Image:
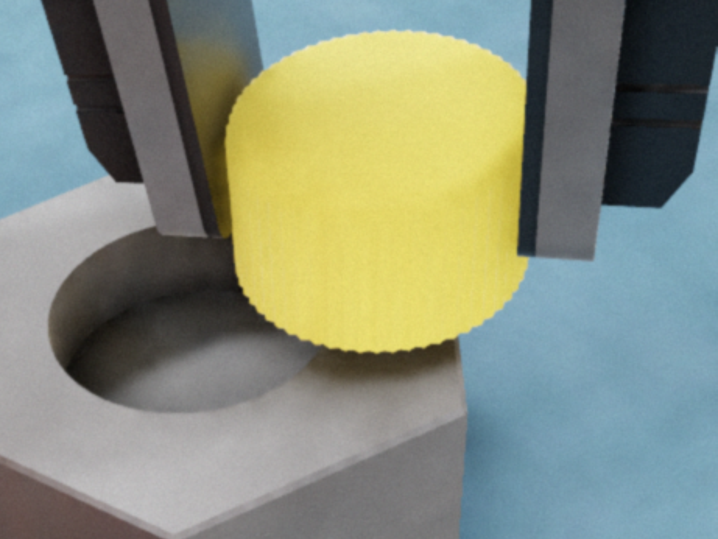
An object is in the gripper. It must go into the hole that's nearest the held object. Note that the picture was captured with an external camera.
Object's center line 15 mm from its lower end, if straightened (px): [378, 139]
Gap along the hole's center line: 5.5 mm
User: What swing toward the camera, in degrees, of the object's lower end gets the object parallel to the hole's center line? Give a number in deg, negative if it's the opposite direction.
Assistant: 1
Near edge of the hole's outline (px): [186, 413]
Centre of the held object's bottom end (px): [377, 254]
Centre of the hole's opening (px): [187, 310]
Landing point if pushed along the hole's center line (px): [377, 293]
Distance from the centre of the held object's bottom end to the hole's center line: 20.4 mm
